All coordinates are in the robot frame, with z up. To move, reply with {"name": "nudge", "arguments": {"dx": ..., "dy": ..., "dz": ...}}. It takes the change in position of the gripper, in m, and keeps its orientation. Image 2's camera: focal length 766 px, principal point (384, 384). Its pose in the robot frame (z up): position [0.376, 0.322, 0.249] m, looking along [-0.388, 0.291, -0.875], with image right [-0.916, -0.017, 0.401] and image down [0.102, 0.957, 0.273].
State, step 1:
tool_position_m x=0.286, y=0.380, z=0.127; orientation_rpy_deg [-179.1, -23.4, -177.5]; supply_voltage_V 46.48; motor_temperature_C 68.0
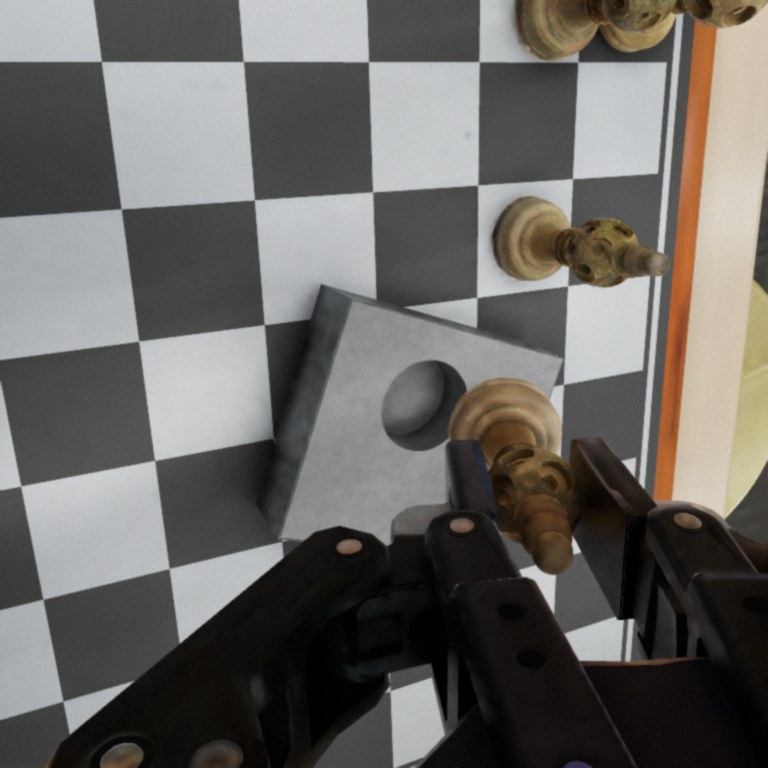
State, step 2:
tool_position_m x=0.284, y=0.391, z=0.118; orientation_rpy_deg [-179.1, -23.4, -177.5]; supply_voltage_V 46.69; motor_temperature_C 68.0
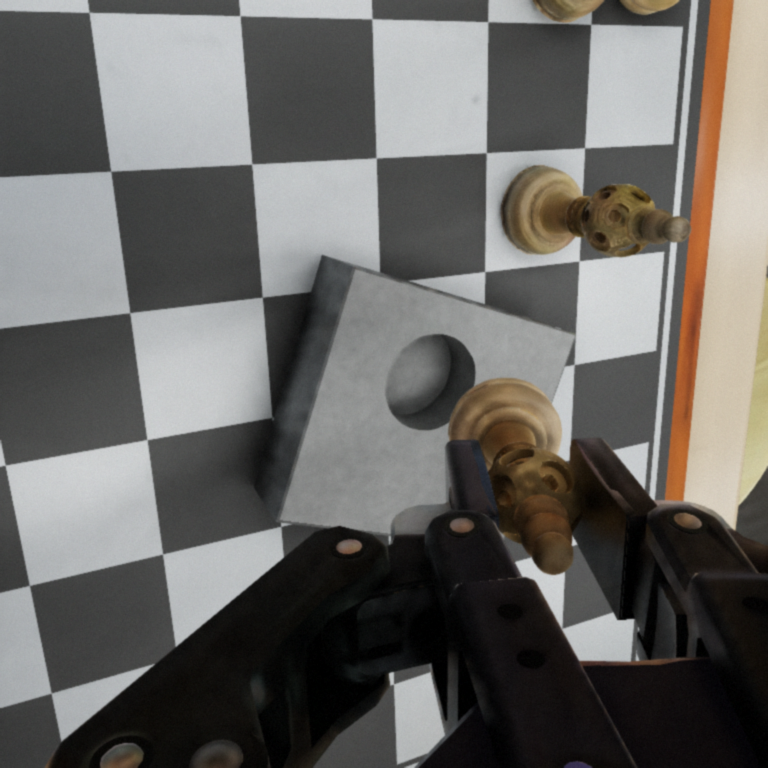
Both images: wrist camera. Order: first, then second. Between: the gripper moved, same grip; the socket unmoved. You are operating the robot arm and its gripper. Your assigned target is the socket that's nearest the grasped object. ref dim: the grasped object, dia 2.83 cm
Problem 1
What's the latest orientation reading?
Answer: [-179.1, -23.4, -177.5]
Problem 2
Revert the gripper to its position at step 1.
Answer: {"name": "nudge", "arguments": {"dx": 0.002, "dy": -0.011, "dz": 0.009}}
